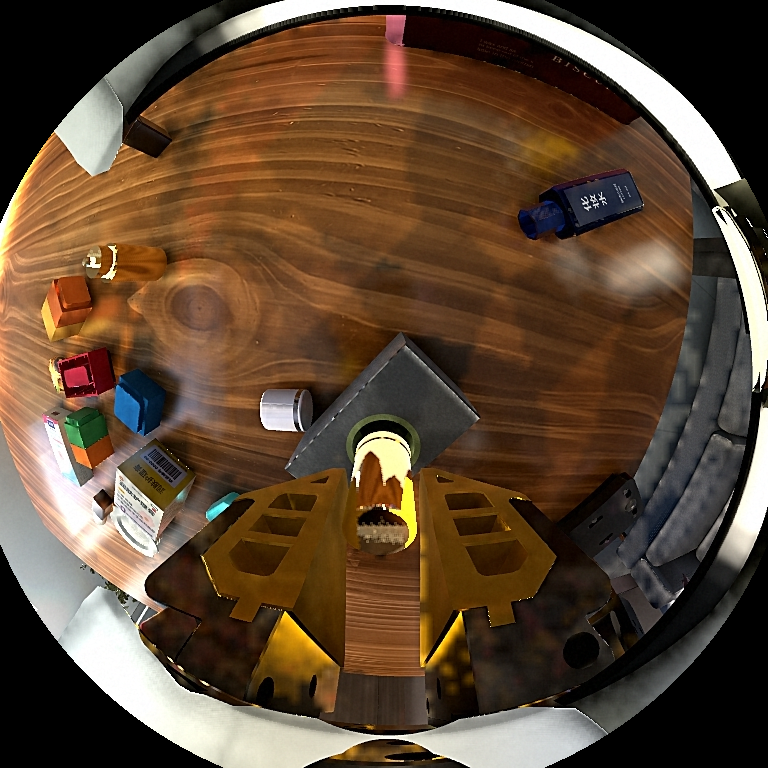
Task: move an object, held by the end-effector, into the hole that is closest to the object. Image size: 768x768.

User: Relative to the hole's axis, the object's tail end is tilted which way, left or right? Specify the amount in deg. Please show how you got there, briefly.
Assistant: Leading end at (383, 455)
30 mm back along its center line: (380, 507)
If it were straight, that would be at (381, 506)
The difference has a component of 0.6 px left
At about 3.35 px/mm, that's 0.6 / 3.35 = 0.2 mm
Its tail end leans asin(0.2 / 30) = 0° that way
Final answer: 0°

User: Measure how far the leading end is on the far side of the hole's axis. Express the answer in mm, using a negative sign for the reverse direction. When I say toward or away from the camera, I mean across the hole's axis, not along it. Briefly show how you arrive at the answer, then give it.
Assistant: Leading end at (383, 455), hole at (383, 448)
Gap along the axis ≈ 9.0 mm
Pushed straight in, it lands at (383, 444)
Its miss has a component of 4.0 px toward the camera
Scale that way ≈ 2.06 px/mm
Offset = 4.0 / 2.06 = 1.9 mm
Final answer: -1.9
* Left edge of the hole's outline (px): (352, 446)
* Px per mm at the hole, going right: 2.4
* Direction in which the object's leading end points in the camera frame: [0.02, -0.31, 0.95]
